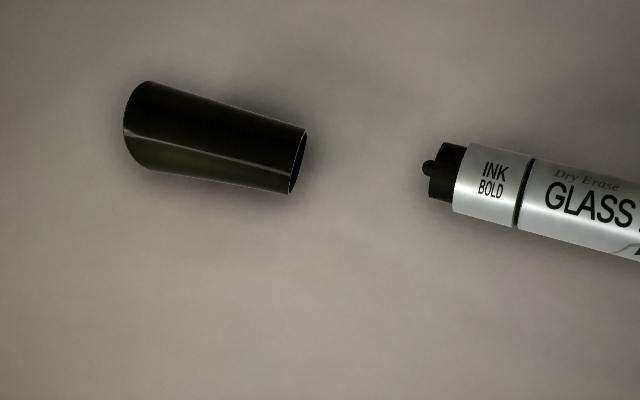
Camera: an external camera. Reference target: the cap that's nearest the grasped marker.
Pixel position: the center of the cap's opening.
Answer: x=297, y=162

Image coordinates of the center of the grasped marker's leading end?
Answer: x=421, y=166

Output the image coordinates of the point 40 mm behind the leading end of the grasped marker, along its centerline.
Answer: x=601, y=212

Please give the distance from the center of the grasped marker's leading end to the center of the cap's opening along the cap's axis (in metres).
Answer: 0.028 m

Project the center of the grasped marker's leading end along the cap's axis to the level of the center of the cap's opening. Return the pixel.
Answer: x=305, y=134

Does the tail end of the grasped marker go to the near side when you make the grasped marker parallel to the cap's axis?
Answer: no

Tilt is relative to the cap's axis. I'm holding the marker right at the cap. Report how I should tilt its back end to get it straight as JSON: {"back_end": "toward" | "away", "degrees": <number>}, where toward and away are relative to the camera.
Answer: {"back_end": "away", "degrees": 15}

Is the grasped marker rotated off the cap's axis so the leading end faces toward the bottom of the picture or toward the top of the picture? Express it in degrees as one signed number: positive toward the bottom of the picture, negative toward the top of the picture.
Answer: 0

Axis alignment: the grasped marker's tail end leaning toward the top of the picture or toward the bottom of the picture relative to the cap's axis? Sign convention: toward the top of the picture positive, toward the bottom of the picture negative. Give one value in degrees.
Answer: 0
